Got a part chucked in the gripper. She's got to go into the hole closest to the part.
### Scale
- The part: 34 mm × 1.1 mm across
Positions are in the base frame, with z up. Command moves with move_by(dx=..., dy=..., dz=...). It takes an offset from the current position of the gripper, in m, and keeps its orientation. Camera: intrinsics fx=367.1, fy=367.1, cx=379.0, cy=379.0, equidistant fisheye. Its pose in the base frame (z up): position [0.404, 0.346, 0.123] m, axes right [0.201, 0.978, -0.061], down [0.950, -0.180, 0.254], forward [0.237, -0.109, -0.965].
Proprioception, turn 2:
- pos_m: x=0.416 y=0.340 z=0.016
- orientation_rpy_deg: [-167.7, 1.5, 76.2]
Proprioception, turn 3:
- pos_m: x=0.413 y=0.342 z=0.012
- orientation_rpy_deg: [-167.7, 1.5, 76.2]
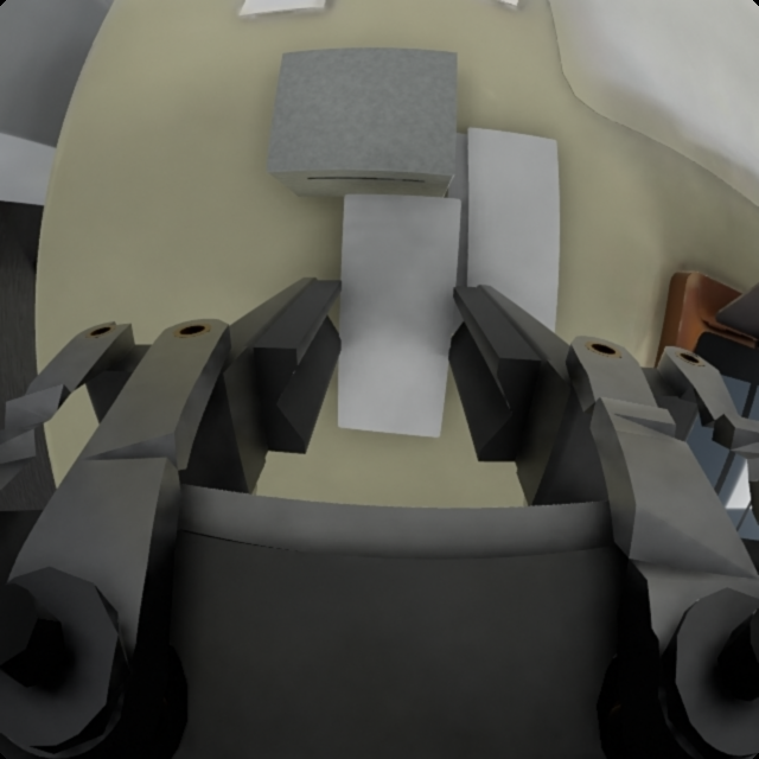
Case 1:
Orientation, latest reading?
[-167.7, 1.5, 76.2]

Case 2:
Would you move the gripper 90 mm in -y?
move_by(dx=0.000, dy=-0.090, dz=0.000)
